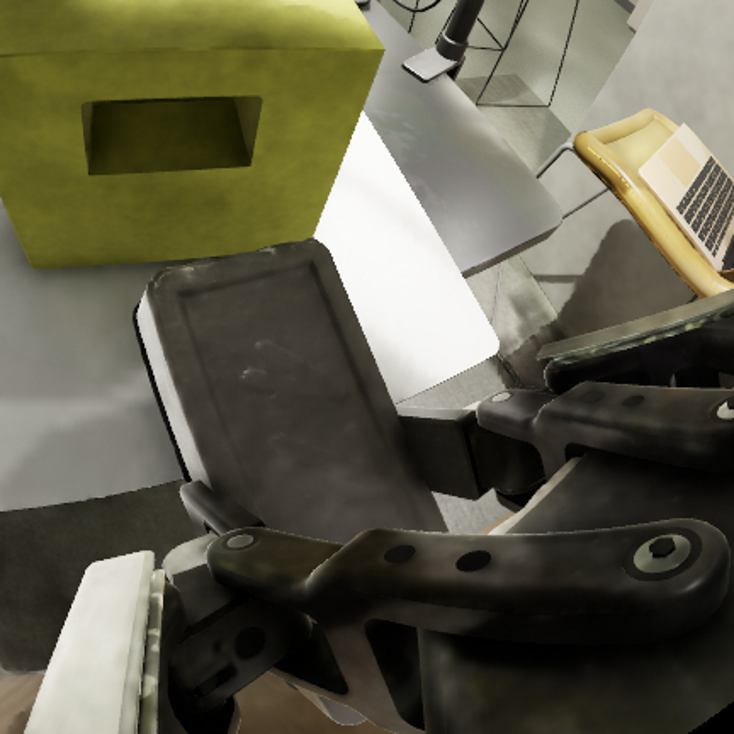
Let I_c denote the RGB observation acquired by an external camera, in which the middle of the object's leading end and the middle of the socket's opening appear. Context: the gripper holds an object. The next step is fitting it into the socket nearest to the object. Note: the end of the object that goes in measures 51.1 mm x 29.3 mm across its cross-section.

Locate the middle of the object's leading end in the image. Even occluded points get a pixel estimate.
x=221, y=268
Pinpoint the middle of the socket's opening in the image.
x=170, y=137
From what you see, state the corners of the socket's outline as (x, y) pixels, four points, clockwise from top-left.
x=76, y=101, x=264, y=95, x=250, y=166, x=88, y=176
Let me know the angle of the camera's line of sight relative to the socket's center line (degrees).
45.6
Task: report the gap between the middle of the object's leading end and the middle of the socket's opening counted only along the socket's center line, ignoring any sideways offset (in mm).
37
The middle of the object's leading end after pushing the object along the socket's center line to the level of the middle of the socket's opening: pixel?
x=202, y=164
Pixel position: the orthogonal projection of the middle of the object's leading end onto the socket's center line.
x=184, y=246
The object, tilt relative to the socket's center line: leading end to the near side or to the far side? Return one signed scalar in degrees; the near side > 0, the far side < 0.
14.0
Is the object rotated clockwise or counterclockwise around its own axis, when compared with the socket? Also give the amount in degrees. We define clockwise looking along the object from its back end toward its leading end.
8.2° clockwise
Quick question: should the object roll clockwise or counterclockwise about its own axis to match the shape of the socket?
counterclockwise
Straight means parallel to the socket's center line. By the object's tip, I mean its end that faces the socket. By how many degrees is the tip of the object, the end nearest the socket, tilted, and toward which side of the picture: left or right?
7.8° to the left
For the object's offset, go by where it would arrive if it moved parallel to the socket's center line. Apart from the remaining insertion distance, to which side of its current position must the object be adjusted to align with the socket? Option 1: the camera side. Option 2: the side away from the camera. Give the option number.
1
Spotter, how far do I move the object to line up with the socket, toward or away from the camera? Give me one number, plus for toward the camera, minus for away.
+14 mm
